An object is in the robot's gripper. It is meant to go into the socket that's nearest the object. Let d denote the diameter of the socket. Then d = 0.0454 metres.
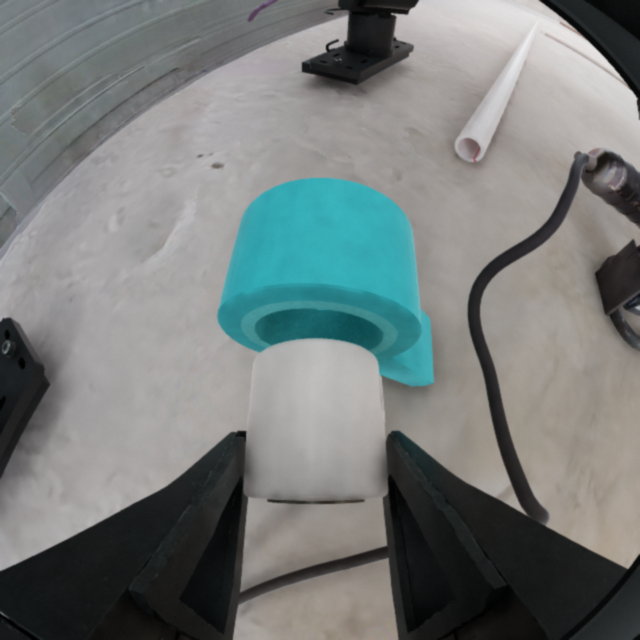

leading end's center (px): (315,366)
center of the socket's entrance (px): (318,336)
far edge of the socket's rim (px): (316,356)
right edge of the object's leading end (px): (376,366)
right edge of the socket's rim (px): (382,341)
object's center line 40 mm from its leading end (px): (315,488)
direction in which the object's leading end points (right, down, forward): [0.00, -0.85, 0.53]
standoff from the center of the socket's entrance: 1.2 cm
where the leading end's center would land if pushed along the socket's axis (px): (318,334)
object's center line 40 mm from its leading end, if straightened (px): (306,487)

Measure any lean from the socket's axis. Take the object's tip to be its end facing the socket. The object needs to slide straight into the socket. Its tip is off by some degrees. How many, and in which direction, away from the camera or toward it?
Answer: 8 degrees, away from the camera.

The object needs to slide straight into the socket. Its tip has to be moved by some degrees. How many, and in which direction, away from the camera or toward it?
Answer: 8 degrees, toward the camera.

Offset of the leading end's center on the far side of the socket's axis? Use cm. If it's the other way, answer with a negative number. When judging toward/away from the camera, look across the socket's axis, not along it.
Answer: -0.3

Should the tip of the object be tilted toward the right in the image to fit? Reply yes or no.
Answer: yes

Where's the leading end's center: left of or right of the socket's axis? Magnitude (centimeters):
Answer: 0.0 cm
